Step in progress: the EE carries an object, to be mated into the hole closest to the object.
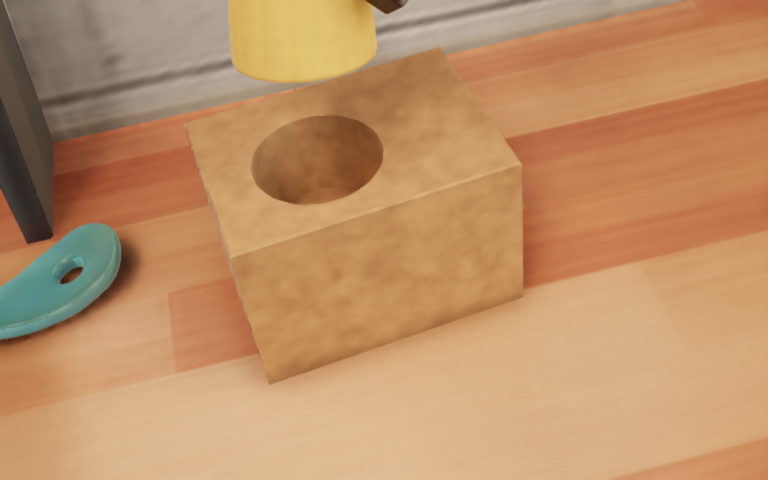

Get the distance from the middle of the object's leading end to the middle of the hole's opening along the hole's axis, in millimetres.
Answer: 32.3 mm
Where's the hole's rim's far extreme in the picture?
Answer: (309, 117)
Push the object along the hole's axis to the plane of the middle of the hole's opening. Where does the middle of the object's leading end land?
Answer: (325, 163)
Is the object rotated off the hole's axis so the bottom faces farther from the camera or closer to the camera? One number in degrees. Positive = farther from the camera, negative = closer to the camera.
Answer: -13
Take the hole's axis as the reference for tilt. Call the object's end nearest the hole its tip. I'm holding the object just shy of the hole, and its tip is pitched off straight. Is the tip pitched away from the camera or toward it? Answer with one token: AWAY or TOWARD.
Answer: TOWARD
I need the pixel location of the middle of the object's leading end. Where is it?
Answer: (304, 55)
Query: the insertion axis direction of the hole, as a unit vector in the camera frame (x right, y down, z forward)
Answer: [0.11, 0.69, 0.71]
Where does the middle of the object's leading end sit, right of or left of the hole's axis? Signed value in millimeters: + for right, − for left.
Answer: +1.9
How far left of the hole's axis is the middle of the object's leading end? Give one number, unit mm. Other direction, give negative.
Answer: -1.9
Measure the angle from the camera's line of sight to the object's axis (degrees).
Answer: 69°
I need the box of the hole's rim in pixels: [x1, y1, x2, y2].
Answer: [251, 115, 383, 204]
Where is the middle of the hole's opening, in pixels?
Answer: (317, 157)
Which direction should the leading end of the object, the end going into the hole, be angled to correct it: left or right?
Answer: right
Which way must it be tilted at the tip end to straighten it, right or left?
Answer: right
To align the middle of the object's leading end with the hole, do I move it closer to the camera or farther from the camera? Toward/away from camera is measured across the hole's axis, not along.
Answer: Farther
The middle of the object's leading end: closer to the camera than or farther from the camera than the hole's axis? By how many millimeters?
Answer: Closer, 2.6 mm
